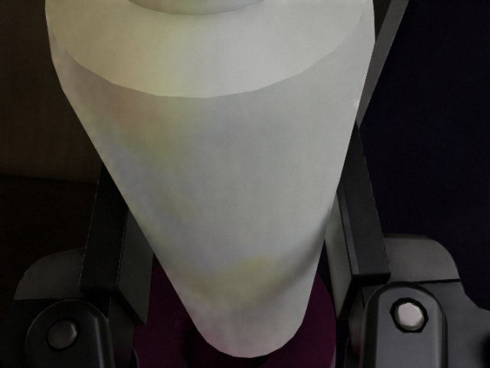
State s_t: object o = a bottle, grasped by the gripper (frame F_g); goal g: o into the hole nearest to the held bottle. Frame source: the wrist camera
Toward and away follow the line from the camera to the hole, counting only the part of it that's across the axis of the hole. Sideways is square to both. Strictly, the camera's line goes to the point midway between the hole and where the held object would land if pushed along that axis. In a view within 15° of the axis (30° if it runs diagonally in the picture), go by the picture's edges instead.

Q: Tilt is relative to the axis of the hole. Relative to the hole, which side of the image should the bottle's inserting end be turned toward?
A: Right
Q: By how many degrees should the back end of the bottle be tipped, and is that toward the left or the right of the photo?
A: 3°, toward the left.
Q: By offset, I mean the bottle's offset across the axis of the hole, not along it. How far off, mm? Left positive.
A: -11.3 mm
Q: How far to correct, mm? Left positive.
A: 11.3 mm
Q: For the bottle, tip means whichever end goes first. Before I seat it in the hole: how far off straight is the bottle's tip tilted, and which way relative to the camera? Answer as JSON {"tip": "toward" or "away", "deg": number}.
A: {"tip": "away", "deg": 10}
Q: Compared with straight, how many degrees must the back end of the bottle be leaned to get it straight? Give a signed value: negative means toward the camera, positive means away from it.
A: +10°
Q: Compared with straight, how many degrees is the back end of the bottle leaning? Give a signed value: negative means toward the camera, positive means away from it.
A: -10°
